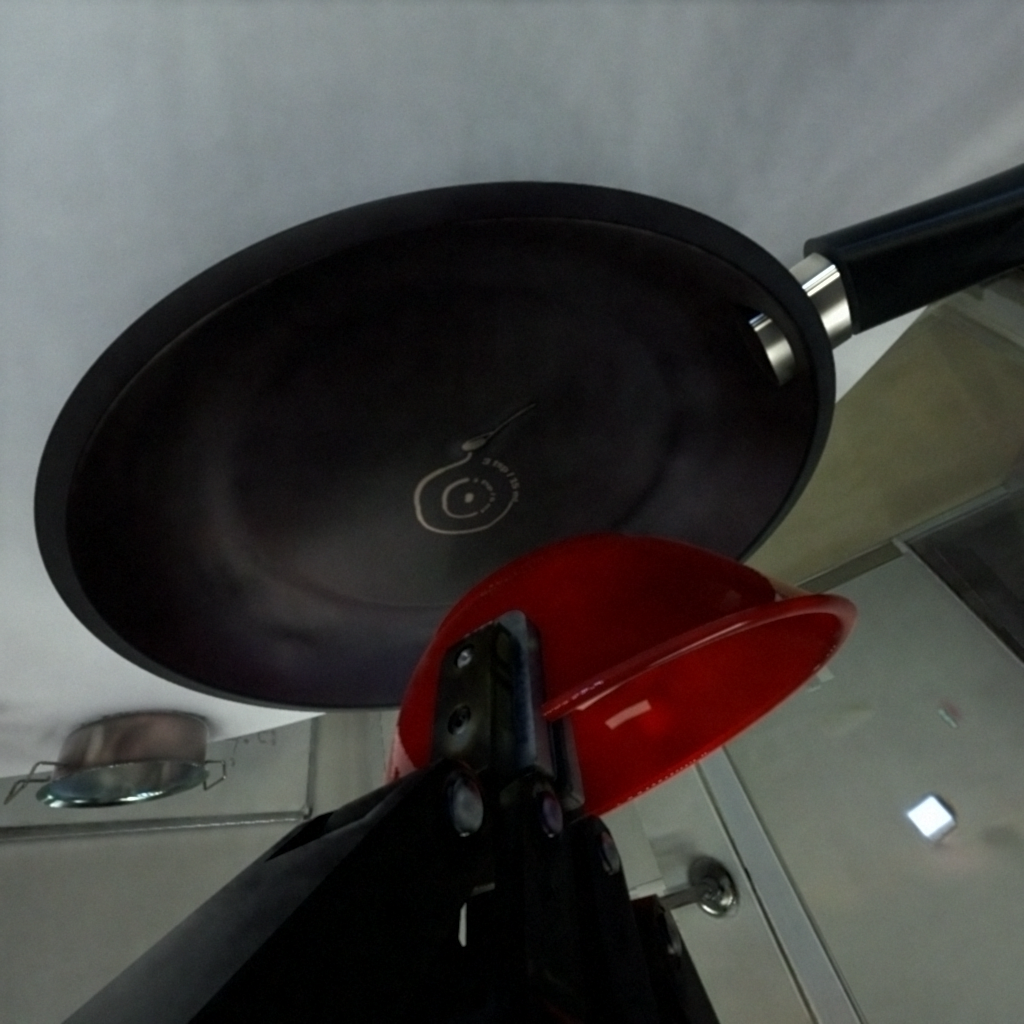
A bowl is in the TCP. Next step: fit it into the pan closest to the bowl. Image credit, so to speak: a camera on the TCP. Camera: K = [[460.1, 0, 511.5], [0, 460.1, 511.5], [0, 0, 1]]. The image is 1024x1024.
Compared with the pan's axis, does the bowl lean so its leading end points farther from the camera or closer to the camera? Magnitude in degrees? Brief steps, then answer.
If it were straight, the bowl would be seen about 66° from end-on
It's seen about 64° from end-on
Its tail end leans 66 - 64 = 2° closer to the camera, so its leading end points farther from the camera
Answer: 2 degrees farther
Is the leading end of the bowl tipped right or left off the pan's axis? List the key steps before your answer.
Leading end at [549, 619]
50 mm back along its center line: [616, 746]
If it were straight, that would be at [596, 756]
The difference has a component of 21.5 px right
At about 3.09 px/mm, that's 21.5 / 3.09 = 7.0 mm
Its tail end leans asin(7.0 / 50) = 8° that way, so its leading end points left
Answer: left
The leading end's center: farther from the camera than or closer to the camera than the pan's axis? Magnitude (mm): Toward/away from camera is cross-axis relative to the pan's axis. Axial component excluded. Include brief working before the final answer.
Leading end at [549, 619], pan at [499, 578]
Gap along the axis ≈ 35.1 mm
Pushed straight in, it lands at [524, 548]
Its miss has a component of 21.5 px closer to the camera
Scale that way ≈ 1.17 px/mm
Offset = 21.5 / 1.17 = 18.4 mm
Answer: 18.4 mm closer
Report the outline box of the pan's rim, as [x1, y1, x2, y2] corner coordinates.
[68, 221, 817, 708]
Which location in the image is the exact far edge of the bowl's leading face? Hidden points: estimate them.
[560, 665]
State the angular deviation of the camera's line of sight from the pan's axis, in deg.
60
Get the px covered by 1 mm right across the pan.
2.1
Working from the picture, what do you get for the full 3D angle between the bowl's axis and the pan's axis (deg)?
8
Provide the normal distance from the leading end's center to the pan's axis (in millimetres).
23.8
